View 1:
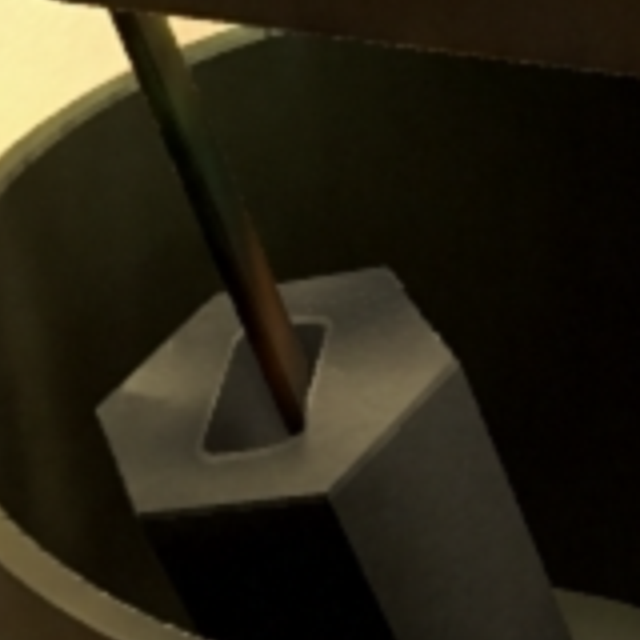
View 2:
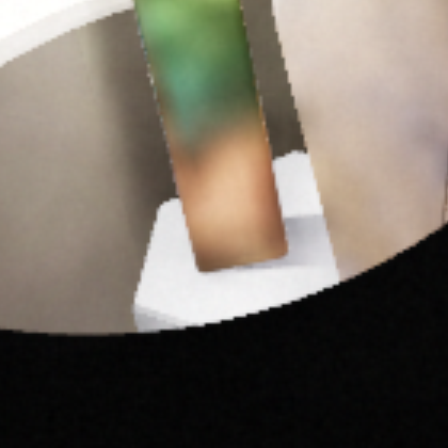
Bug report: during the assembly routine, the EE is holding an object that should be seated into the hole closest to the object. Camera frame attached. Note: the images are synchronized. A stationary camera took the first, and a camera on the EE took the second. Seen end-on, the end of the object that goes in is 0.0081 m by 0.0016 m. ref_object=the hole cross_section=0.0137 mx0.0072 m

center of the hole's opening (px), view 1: (265, 385)
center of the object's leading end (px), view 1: (299, 401)
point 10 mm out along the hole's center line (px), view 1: (213, 276)
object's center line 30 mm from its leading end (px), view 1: (153, 37)
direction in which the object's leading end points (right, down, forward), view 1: [0.38, 0.77, 0.51]
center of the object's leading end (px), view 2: (244, 264)
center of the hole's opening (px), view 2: (282, 241)
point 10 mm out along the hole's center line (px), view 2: (264, 146)
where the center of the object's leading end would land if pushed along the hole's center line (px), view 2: (245, 268)
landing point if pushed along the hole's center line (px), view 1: (302, 406)

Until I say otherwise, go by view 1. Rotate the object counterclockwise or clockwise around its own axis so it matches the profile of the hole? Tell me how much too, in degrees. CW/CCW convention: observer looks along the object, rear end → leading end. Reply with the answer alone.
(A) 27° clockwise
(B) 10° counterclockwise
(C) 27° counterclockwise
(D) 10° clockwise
D

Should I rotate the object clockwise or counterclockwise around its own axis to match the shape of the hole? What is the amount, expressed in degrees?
clockwise, 10°

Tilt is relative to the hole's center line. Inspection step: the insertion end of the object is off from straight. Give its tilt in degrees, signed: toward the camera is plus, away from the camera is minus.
-2°

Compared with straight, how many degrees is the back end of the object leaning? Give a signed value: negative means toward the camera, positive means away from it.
-2°

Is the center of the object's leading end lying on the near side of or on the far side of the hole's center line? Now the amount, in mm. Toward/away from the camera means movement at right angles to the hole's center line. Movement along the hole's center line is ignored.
near side, 4.1 mm

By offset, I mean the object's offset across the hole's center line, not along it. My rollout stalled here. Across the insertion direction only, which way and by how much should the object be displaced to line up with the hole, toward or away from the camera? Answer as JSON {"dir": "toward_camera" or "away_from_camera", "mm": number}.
{"dir": "away_from_camera", "mm": 4.1}

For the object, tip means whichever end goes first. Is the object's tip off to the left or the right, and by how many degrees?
The left, 3°
